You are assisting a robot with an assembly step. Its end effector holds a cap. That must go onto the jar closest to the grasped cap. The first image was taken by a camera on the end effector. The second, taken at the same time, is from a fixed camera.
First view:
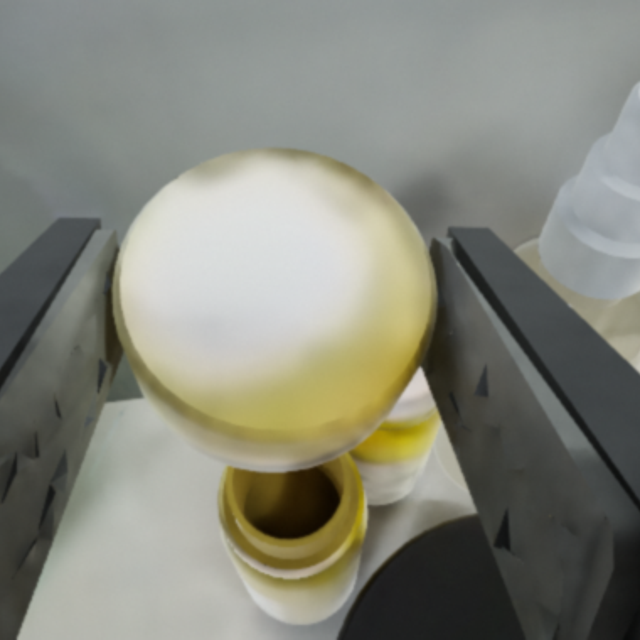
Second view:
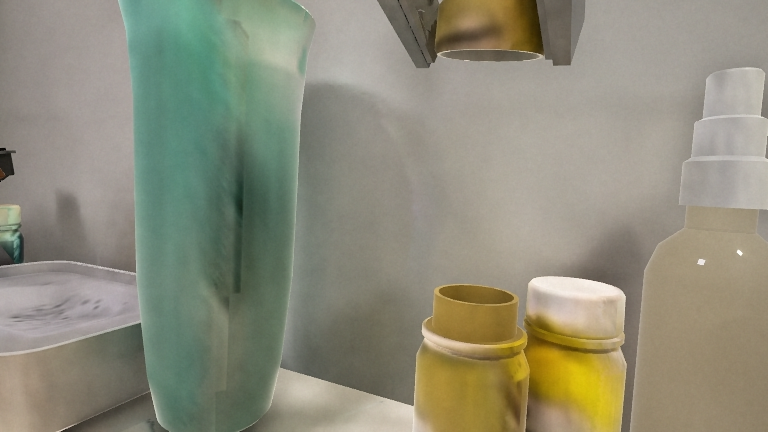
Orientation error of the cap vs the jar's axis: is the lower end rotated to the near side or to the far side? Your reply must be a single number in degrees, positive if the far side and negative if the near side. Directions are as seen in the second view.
10

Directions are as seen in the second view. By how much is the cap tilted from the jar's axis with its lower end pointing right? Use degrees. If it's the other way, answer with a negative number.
-2

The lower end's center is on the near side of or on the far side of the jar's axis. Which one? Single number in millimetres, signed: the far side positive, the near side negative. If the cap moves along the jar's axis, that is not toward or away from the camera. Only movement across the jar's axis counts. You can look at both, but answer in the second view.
-5.6

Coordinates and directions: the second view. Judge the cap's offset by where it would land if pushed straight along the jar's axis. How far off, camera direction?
5.6 mm too close to the camera.
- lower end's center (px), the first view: (271,327)
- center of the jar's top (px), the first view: (288,478)
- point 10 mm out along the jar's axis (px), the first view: (285,462)
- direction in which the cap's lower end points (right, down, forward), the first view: [-0.03, 0.49, 0.87]
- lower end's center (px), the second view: (488,56)
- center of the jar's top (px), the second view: (475,293)
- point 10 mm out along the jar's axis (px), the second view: (477,262)
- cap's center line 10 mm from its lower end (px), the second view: (492,19)
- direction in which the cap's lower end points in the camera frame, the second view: [-0.04, 0.97, 0.25]
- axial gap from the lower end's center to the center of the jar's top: 71.9 mm
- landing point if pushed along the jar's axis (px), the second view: (473,298)
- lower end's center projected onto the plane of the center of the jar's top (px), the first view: (295,505)

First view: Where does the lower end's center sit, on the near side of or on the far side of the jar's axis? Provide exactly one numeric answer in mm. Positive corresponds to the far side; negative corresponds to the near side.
-5.6

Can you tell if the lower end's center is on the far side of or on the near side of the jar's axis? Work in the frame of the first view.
near side
